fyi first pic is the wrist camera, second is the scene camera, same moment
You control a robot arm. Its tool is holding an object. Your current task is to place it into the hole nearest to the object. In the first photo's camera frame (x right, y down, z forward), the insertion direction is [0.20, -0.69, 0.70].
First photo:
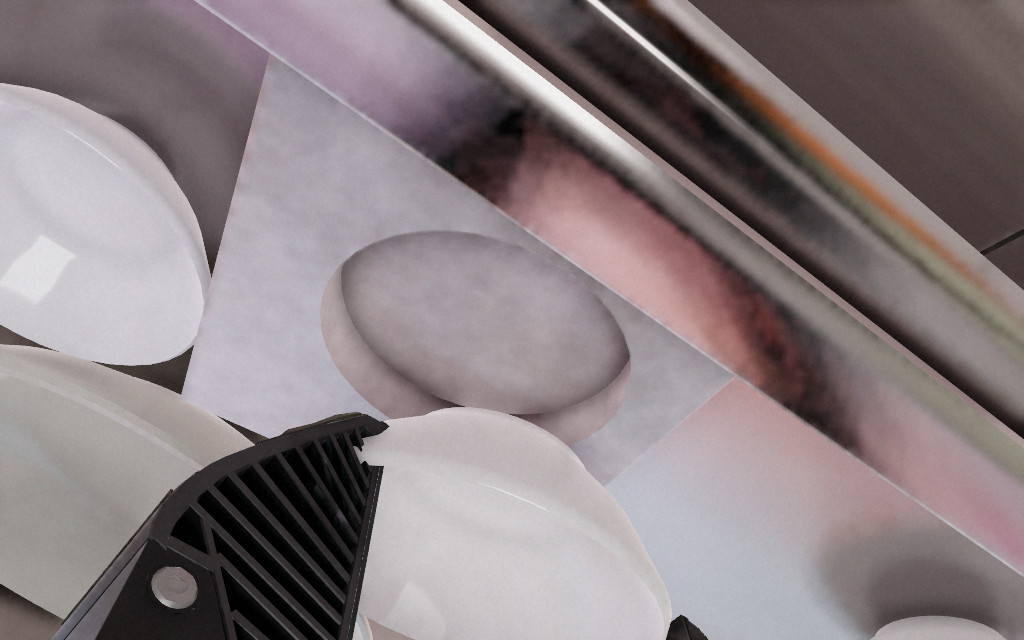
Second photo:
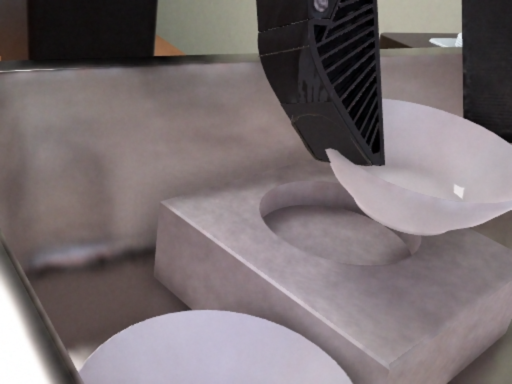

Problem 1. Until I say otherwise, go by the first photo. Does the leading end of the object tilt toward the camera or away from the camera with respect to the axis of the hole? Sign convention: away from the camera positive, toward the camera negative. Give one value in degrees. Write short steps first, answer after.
If it were straight, the object would be seen about 56° from end-on
It's seen about 60° from end-on
Its rear end leans 60 - 56 = 4° away from the camera, so its leading end points toward the camera
So: -4
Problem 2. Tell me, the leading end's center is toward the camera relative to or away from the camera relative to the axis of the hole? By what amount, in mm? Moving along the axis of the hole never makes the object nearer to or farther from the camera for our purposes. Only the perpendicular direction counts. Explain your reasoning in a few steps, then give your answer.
The first photo: leading end at [497, 466], hole at [471, 357]
The second photo: leading end at [403, 204], hole at [339, 218]
Let g be the gap along the axis, d the offset away from the first photo's camera, and s the offset to the right in the first photo
s ≈ 10.1 mm
In the first photo it looks 18.1 mm out along the axis: 0.76 g + 0.65 d - 0.03 s = 18.1
In the second photo it looks 20.1 mm across the axis (right is positive): 0.95 d + 0.32 s = 20.1
Solving: g = 9.0 mm, d = 17.8 mm
So: 17.8 mm away
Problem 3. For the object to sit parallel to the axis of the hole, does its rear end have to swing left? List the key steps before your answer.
Leading end at [497, 466]
20 mm back along its center line: [465, 562]
If it were straight, that would be at [472, 561]
The difference has a component of 6.3 px left
At about 5.82 px/mm, that's 6.3 / 5.82 = 1.1 mm
Its rear end leans asin(1.1 / 20) = 3° that way, so its leading end points right
So: No
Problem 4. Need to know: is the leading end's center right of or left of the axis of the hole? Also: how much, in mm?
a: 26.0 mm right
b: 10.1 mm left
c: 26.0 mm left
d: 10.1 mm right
d
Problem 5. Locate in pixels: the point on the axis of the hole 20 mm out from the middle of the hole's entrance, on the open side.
[442, 445]
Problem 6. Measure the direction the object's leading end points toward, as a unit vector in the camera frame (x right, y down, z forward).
[0.26, -0.71, 0.65]
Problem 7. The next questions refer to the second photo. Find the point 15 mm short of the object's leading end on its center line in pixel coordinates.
[416, 167]
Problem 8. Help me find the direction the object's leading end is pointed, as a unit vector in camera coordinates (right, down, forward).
[-0.17, 0.84, 0.52]
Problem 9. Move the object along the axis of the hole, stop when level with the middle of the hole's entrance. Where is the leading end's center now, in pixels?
[397, 226]
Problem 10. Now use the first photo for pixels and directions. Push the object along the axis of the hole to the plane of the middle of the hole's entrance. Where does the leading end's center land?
[506, 429]
